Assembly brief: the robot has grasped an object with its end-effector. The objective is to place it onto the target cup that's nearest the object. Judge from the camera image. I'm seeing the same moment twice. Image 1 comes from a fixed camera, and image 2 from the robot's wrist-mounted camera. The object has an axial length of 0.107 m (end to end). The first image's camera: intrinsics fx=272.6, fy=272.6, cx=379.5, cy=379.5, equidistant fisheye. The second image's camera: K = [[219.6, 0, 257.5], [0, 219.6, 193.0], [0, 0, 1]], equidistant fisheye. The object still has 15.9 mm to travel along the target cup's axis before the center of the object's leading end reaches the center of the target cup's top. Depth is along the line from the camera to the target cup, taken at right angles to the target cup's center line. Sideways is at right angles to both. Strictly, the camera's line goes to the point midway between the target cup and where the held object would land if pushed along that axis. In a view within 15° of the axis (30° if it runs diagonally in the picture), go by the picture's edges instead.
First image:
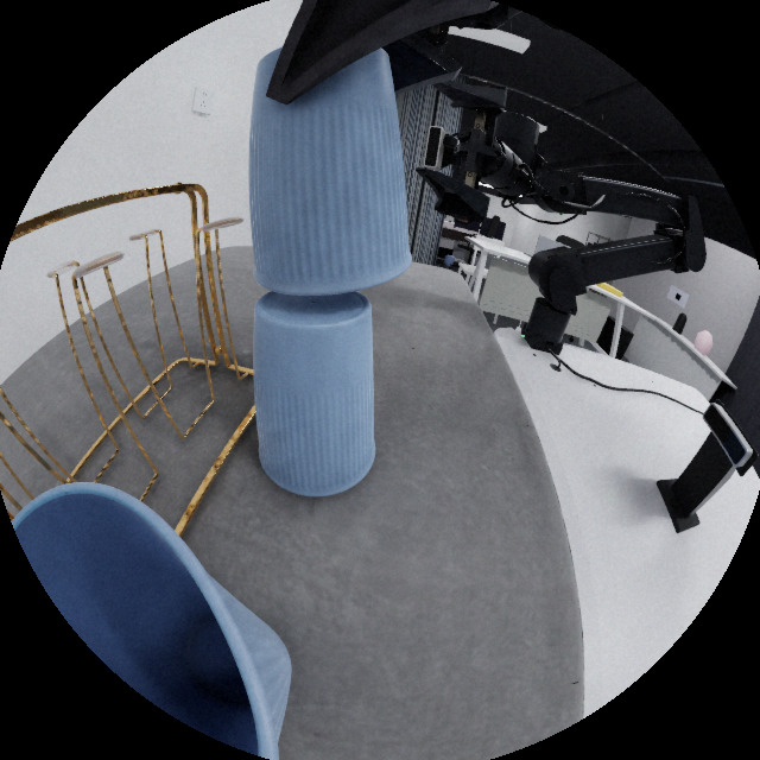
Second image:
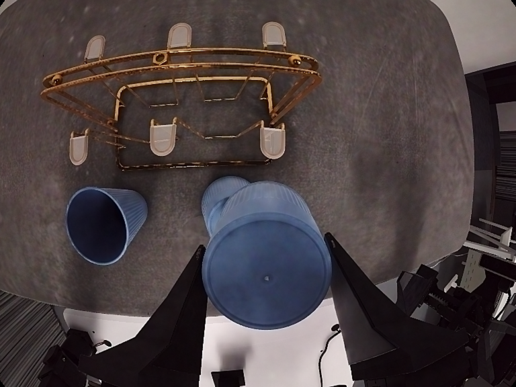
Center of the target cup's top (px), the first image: (313, 300)
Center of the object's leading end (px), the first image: (331, 258)
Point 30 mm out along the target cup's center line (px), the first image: (315, 238)
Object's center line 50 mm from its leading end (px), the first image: (326, 166)
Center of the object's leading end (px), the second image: (265, 228)
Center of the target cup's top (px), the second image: (236, 225)
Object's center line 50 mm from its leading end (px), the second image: (266, 243)
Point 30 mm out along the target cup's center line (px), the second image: (239, 234)
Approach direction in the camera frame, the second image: [-0.17, -0.12, 0.98]
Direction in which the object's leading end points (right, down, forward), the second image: [0.03, -0.04, 1.00]
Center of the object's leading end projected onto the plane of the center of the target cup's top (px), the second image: (262, 224)
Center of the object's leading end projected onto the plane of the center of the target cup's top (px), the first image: (330, 286)
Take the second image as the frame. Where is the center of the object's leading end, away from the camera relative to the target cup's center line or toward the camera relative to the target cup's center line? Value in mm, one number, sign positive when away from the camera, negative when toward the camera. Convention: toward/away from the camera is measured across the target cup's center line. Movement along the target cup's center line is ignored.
11
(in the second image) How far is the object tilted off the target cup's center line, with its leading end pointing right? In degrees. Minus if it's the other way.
8
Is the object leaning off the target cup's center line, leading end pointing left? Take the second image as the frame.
No
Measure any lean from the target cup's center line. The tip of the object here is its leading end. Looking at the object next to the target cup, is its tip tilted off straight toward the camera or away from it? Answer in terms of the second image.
Its tip is tilted off away from the camera.
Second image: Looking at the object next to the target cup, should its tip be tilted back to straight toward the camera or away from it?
Its tip should be tilted back toward the camera.
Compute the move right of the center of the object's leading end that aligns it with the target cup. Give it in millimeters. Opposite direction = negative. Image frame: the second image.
-22
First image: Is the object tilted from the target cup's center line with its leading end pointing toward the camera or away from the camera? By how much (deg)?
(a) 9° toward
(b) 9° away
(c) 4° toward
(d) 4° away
b
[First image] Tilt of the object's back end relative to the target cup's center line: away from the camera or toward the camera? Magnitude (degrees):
Toward, 9°
